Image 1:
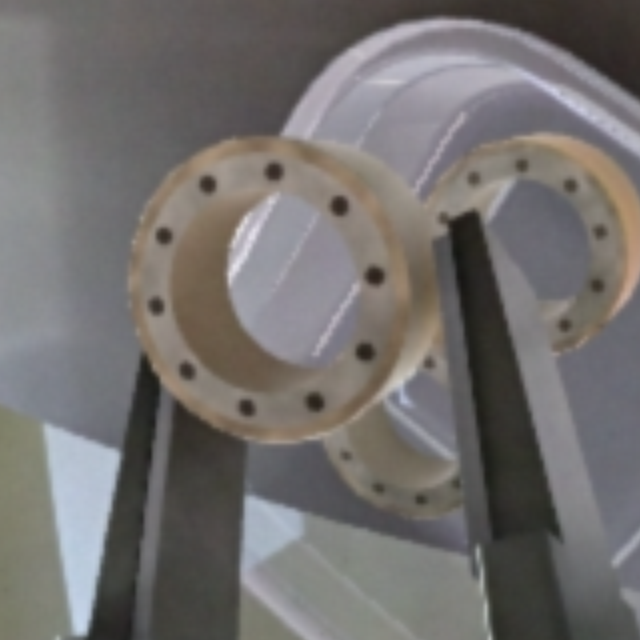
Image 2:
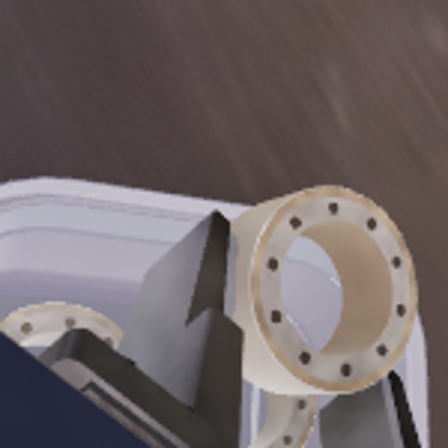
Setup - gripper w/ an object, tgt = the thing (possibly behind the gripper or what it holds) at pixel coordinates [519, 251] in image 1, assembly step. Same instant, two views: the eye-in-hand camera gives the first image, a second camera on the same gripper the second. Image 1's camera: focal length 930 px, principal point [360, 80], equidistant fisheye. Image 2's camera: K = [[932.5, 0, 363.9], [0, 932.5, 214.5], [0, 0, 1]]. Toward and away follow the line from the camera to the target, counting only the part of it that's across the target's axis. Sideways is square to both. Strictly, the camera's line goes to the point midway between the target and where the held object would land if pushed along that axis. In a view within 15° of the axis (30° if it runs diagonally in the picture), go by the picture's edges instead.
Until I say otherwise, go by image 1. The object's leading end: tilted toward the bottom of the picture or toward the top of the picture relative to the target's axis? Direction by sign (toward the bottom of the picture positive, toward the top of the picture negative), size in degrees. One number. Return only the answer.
0

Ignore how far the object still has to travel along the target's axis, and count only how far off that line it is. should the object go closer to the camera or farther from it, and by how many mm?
closer to the camera, 14 mm

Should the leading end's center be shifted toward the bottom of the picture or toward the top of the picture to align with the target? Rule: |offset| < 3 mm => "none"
Down

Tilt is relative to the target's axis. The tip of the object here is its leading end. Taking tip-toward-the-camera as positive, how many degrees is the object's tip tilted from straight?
-12 degrees

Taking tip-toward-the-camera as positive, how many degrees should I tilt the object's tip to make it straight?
12 degrees

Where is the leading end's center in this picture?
[310, 277]

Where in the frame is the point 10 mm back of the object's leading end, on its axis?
[283, 285]

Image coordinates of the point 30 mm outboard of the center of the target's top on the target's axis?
[454, 286]

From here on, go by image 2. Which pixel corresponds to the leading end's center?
[290, 296]

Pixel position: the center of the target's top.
[243, 396]

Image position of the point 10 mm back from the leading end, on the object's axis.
[317, 291]

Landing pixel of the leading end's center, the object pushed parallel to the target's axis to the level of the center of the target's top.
[220, 332]

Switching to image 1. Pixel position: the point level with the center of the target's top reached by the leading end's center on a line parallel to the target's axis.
[435, 231]
